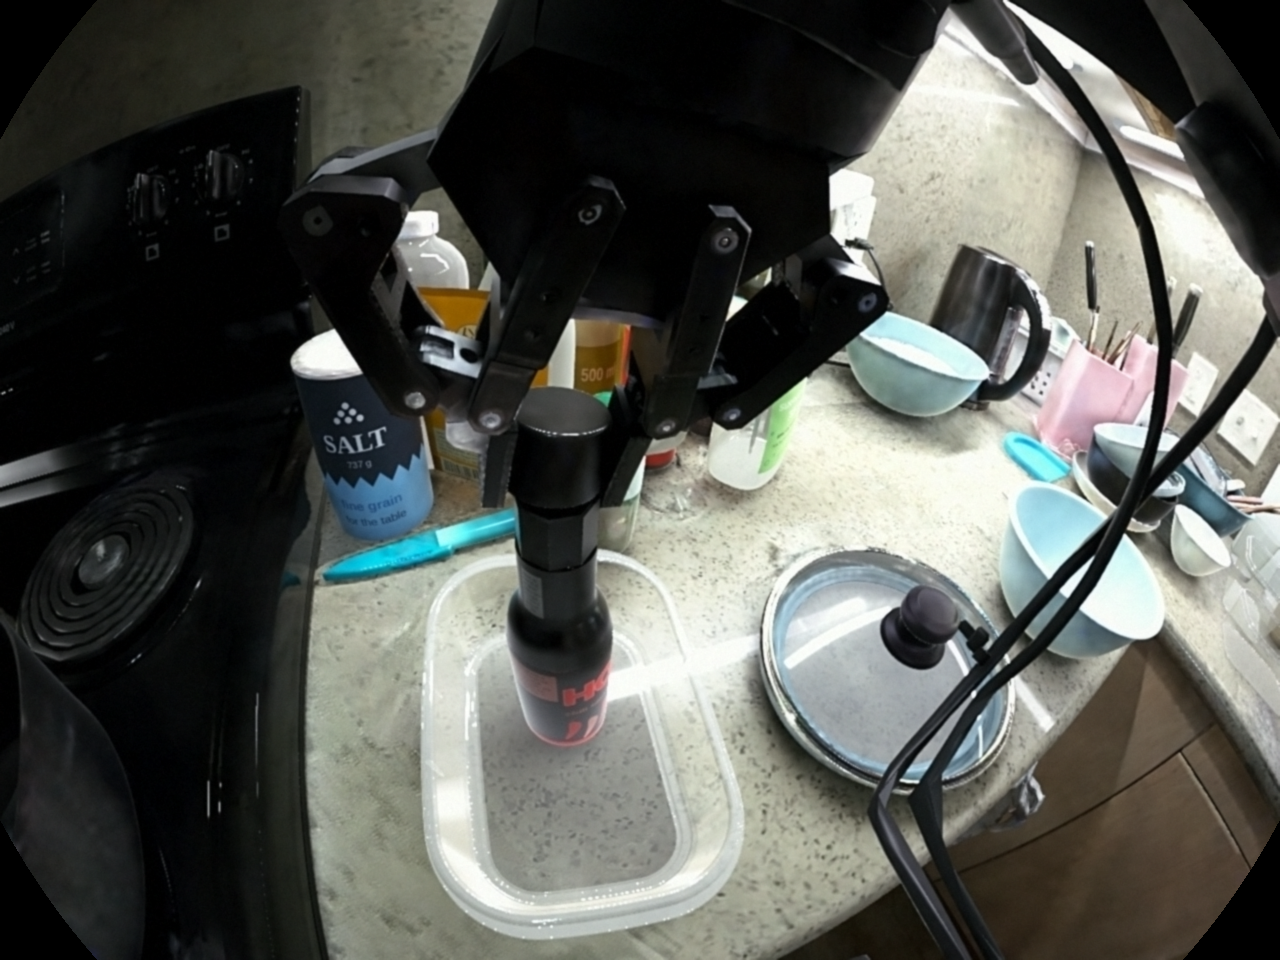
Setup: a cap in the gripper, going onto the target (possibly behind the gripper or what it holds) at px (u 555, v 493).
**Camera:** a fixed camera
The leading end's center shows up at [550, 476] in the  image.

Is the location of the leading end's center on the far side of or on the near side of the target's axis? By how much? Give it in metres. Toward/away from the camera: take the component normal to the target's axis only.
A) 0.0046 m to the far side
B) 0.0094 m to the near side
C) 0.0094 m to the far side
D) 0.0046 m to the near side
A

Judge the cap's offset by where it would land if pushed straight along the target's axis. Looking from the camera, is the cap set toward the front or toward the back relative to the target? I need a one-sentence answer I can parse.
It is set toward the back.

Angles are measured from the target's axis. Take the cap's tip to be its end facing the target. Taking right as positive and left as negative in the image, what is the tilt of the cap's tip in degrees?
-7°

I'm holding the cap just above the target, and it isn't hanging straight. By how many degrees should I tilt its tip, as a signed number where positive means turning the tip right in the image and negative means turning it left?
7°

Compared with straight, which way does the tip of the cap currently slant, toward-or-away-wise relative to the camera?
Toward the camera
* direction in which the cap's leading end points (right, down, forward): [-0.22, 0.80, 0.55]
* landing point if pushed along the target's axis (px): [550, 484]
